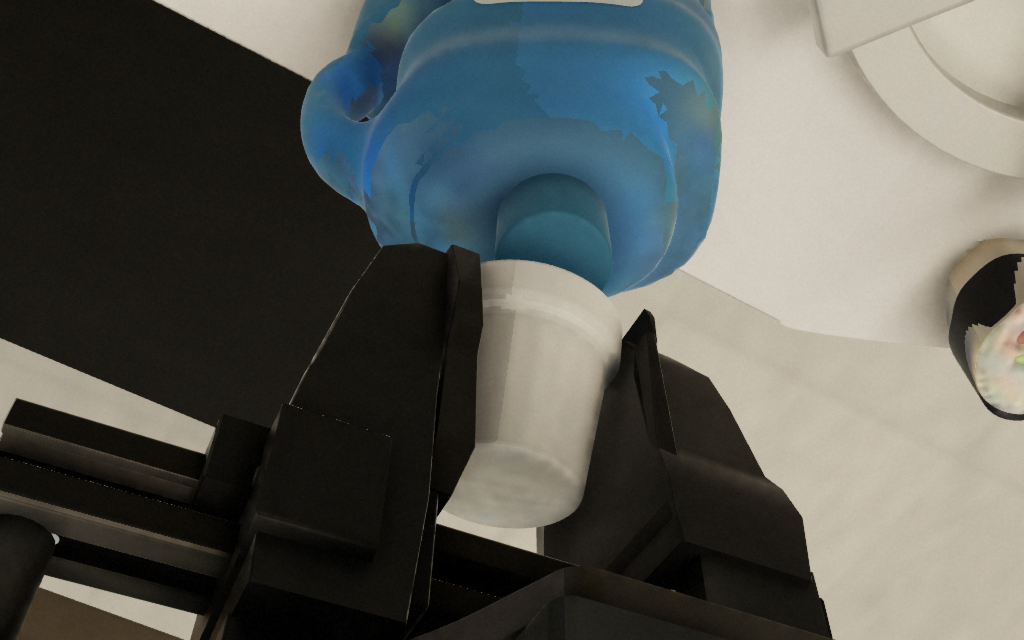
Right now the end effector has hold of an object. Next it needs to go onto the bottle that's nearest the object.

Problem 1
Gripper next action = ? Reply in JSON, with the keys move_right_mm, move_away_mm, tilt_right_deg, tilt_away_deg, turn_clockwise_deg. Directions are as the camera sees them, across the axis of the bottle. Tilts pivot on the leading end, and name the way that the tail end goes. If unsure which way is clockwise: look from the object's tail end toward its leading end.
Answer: {"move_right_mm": 4.0, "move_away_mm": -4.0, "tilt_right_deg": 7, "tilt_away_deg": -20, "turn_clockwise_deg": 0}
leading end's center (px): (523, 323)
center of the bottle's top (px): (553, 265)
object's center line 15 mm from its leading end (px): (508, 423)
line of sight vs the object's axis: 52°
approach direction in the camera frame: [0.01, -0.52, 0.86]
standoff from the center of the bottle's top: 7.7 mm
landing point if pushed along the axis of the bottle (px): (523, 293)
